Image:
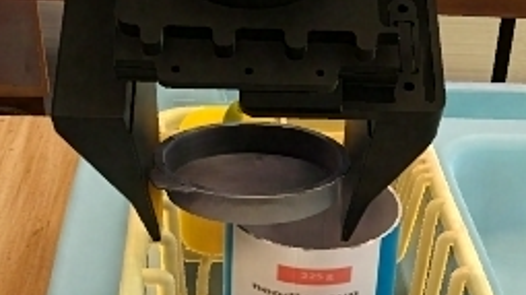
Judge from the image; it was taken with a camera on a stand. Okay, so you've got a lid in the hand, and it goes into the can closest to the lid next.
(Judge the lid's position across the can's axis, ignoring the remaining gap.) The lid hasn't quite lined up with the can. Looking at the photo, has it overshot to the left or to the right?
It has overshot to the left.

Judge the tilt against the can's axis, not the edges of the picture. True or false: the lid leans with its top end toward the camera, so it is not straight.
False

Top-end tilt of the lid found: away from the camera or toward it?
The top end is tilted 6° away from the camera.
